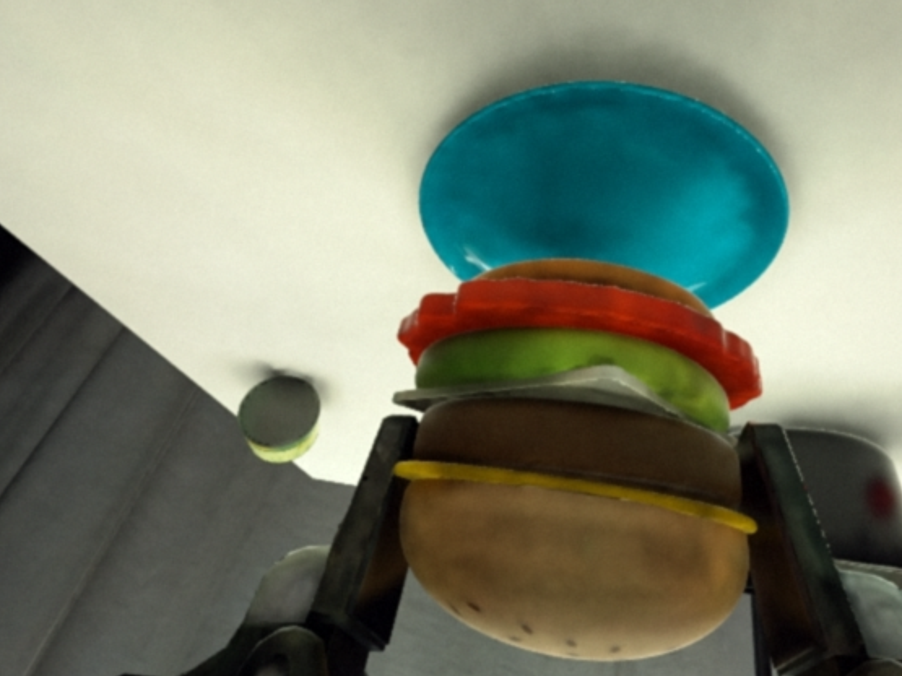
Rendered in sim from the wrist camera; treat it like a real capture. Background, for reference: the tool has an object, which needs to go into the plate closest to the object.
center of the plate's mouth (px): (596, 244)
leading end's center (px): (581, 318)
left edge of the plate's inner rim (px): (434, 231)
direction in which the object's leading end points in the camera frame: [0.12, -0.88, 0.46]
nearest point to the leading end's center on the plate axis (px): (589, 324)
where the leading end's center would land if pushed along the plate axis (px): (589, 238)
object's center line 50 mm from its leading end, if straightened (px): (559, 544)
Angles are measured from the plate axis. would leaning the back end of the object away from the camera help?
no
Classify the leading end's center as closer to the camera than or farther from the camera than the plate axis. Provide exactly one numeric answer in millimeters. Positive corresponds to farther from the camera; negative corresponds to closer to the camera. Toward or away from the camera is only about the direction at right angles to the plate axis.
-2.8
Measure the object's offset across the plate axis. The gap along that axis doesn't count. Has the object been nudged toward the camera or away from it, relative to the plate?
Toward it
